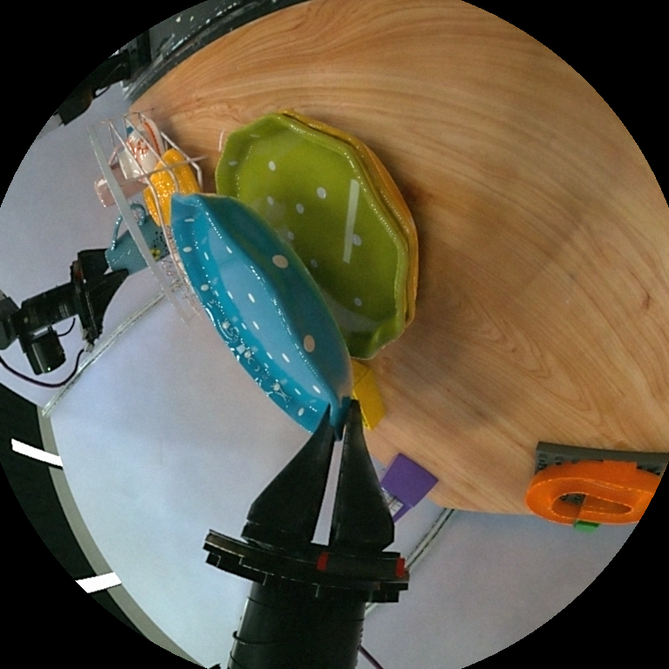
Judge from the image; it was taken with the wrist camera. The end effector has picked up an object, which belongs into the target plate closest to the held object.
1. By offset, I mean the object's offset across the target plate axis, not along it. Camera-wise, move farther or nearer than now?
Nearer

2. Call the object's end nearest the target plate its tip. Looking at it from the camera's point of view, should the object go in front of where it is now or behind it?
front

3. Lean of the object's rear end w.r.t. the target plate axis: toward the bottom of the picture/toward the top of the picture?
Up
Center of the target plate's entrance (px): [284, 255]
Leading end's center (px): [263, 311]
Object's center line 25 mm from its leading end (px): [235, 331]
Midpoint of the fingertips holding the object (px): [342, 414]
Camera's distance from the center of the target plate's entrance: 18.2 cm
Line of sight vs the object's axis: 73 deg
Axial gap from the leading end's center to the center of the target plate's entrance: 33.4 mm
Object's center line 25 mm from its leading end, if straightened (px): [236, 332]
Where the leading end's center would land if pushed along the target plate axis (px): [296, 286]
